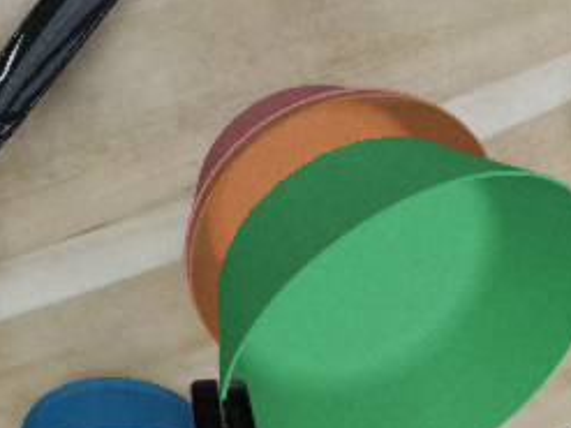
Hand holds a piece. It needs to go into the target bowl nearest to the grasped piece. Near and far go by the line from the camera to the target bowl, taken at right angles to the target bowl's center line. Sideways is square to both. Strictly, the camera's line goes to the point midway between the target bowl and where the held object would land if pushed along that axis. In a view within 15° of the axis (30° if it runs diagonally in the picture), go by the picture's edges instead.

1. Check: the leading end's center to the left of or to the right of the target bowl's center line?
left
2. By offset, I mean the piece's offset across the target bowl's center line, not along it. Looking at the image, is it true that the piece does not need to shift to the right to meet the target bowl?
No
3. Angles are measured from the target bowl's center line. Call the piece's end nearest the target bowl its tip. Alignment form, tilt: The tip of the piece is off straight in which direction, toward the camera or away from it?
The tip is off straight by 6° toward the camera.
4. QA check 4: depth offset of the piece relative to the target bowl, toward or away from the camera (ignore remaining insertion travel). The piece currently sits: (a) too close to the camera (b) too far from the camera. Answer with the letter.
a
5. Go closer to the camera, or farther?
Farther.
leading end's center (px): [360, 268]
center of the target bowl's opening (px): [357, 255]
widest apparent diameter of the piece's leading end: 290 px
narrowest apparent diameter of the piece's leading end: 205 px
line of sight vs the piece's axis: 46 deg
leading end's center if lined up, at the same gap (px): [375, 277]
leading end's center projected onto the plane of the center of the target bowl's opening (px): [343, 245]
